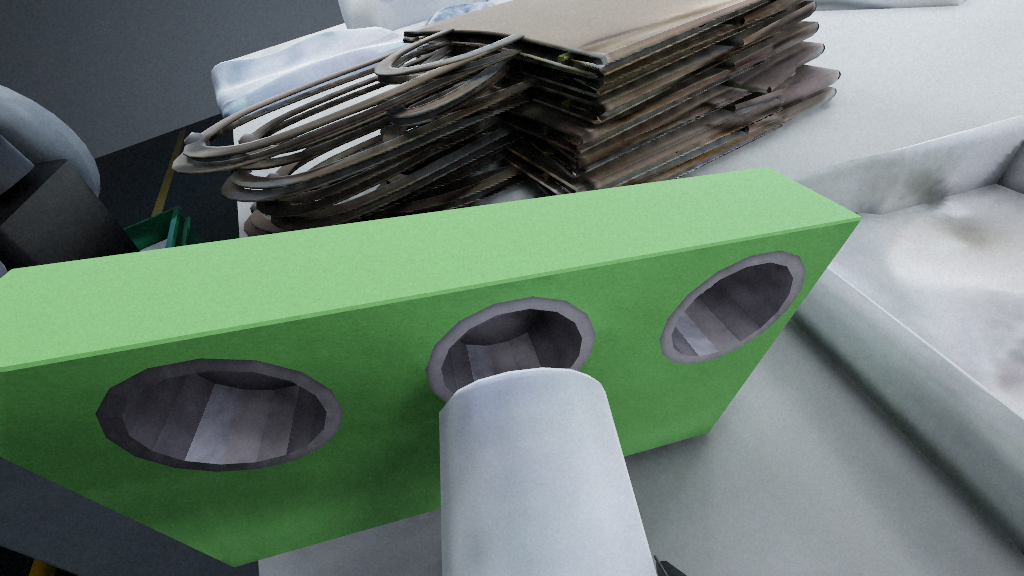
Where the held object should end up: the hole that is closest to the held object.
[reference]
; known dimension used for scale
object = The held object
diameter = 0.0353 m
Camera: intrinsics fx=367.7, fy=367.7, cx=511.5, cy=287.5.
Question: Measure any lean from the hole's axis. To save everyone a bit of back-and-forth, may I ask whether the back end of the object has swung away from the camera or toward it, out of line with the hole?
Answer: Away

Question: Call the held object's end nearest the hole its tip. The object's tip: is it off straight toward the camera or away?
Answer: Toward, by 12°.

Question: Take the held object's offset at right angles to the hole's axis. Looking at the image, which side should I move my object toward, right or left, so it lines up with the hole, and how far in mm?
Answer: Right, 1 mm

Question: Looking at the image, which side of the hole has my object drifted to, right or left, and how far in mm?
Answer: Left, 1 mm

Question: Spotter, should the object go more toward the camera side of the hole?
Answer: No

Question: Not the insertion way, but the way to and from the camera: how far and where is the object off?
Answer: 4 mm too close to the camera

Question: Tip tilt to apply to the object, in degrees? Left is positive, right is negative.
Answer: +9°
